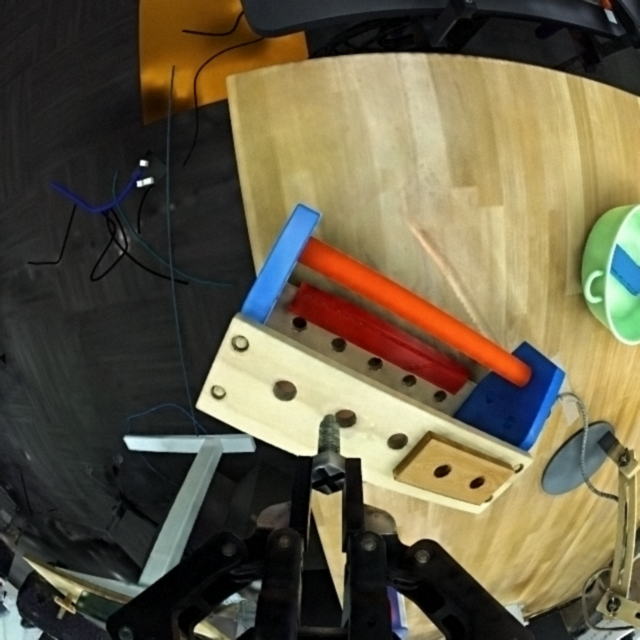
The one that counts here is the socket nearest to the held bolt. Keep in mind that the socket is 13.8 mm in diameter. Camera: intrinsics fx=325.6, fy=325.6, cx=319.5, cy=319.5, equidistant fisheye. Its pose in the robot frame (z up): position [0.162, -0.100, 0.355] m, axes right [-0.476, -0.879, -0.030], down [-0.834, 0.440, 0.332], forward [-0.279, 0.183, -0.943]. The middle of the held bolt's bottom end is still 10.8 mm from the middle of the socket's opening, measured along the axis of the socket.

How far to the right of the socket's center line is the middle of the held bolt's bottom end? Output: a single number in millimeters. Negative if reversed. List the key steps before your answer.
Leading end at (329, 419), socket at (345, 419)
Gap along the axis ≈ 10.8 mm
Pushed straight in, it lands at (329, 408)
Its miss has a component of 15.1 px to the left
Scale that way ≈ 1.67 px/mm
Offset = 15.1 / 1.67 = 9.0 mm
Answer: -9.0
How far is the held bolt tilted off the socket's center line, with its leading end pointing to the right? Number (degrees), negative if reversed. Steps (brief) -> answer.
Leading end at (329, 419)
50 mm back along its center line: (328, 478)
If it were straight, that would be at (328, 484)
The difference has a component of 0.5 px to the left
At about 2.29 px/mm, that's 0.5 / 2.29 = 0.2 mm
Its tail end leans asin(0.2 / 50) = 0° that way
Answer: 0
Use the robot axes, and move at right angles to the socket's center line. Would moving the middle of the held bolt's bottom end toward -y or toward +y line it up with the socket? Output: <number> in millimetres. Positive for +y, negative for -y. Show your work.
Move to the right ≈ 9.1 mm, along [-0.43, -0.90, 0.00]
Move further from the camera ≈ 8.4 mm, along [-0.90, 0.43, 0.00]
y: 9.1 × -0.9 + 8.4 × 0.43 = -4.6 mm
Answer: -4.6
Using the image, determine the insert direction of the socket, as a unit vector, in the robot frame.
[0.00, 0.00, -1.00]
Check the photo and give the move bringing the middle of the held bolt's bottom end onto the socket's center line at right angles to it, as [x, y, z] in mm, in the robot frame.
[-11.5, -4.6, 0.0]
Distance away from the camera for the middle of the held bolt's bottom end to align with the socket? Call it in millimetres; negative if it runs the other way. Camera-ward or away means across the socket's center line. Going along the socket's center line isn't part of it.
8.4
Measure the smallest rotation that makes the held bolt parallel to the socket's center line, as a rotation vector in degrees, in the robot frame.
[-2, -4, 0]
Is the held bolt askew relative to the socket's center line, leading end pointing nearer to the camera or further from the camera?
Further
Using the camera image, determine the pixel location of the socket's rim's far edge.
(345, 427)
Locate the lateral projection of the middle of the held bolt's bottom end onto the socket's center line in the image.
(345, 430)
